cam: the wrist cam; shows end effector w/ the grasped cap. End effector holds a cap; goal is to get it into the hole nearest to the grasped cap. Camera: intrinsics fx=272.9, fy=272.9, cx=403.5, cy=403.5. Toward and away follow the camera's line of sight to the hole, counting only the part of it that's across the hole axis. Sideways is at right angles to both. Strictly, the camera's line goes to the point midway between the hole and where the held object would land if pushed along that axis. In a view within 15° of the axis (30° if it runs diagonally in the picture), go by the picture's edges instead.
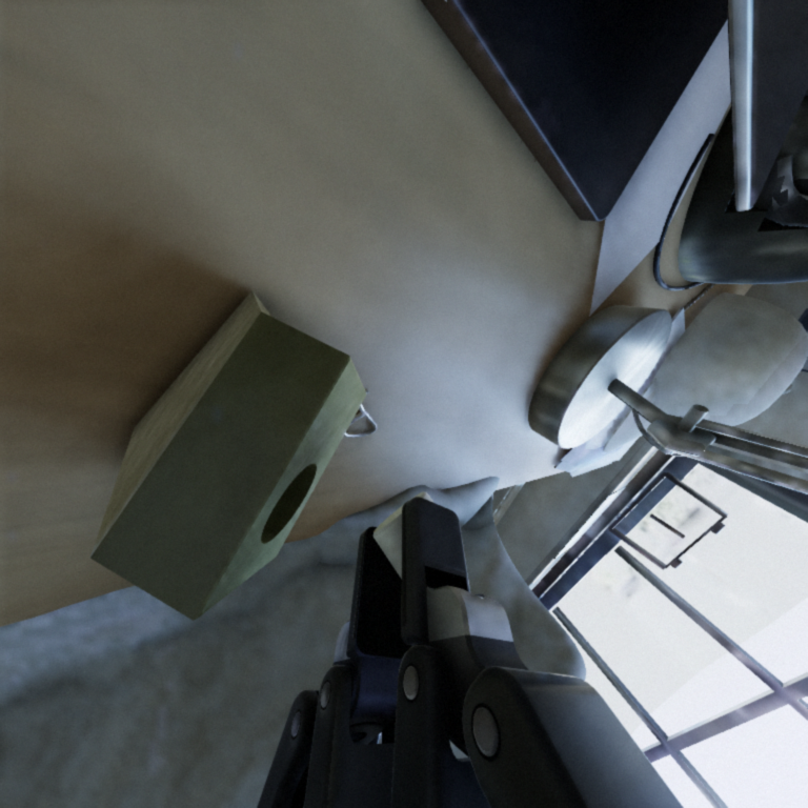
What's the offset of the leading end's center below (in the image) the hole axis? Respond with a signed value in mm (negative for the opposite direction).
-15
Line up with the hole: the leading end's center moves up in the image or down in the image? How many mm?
15 mm down
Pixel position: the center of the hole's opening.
(291, 501)
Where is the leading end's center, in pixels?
(399, 511)
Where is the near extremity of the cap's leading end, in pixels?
(403, 511)
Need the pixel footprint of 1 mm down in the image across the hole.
2.9
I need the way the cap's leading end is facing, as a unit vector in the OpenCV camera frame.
[-0.60, -0.77, 0.20]
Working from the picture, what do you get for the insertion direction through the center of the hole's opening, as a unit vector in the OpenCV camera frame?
[-0.89, -0.45, 0.07]
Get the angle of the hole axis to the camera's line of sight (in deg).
75.9
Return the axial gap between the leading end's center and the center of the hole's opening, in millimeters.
38
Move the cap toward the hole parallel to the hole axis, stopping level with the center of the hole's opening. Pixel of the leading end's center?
(313, 465)
